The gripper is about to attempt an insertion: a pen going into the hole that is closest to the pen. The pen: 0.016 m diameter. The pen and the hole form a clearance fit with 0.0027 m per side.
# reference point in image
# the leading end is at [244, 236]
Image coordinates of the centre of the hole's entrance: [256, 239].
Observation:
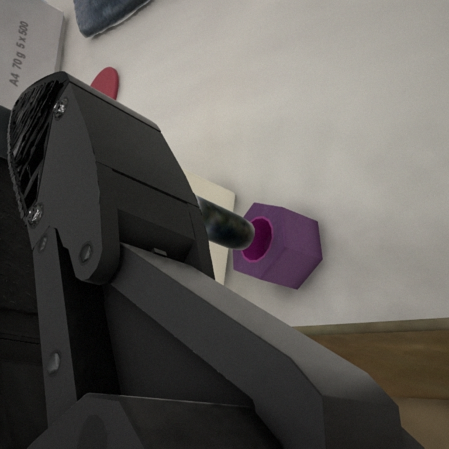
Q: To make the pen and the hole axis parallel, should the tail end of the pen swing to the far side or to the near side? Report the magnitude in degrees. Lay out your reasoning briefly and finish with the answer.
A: If it were straight, the pen would be seen about 51° from end-on
It's seen about 45° from end-on
Its tail end leans 51 - 45 = 6° to the near side, so its leading end points to the far side
Answer: 6 deg to the far side
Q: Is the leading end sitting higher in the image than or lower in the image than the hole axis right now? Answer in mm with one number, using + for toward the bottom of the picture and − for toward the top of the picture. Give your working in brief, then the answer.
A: Leading end at [244, 236], hole at [256, 239]
Gap along the axis ≈ 12.0 mm
Pushed straight in, it lands at [262, 242]
Its miss has a component of 1.0 px toward the bottom of the picture
Scale that way ≈ 2.06 px/mm
Offset = 1.0 / 2.06 = 0.5 mm
Answer: +0.5
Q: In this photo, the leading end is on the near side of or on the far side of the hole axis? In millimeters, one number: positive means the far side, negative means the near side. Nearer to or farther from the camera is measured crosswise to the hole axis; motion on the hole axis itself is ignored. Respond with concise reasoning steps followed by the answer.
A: Leading end at [244, 236], hole at [256, 239]
Gap along the axis ≈ 12.0 mm
Pushed straight in, it lands at [262, 242]
Its miss has a component of 7.4 px to the near side
Scale that way ≈ 1.34 px/mm
Offset = 7.4 / 1.34 = 5.5 mm
Answer: -5.5
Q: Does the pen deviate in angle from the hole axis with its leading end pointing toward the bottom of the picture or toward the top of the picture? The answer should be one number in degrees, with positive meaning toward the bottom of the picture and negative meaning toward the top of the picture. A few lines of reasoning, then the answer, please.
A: Leading end at [244, 236]
20 mm back along its center line: [214, 223]
If it were straight, that would be at [210, 225]
The difference has a component of 2.7 px toward the top of the picture
At about 2.27 px/mm, that's 2.7 / 2.27 = 1.2 mm
Its tail end leans asin(1.2 / 20) = 3° that way, so its leading end points toward the bottom of the picture
Answer: +3
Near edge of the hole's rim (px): [270, 243]
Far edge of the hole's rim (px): [243, 234]
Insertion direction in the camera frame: [0.76, 0.26, 0.59]
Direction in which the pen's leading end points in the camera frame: [0.67, 0.30, 0.68]
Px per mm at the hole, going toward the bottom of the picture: 2.0
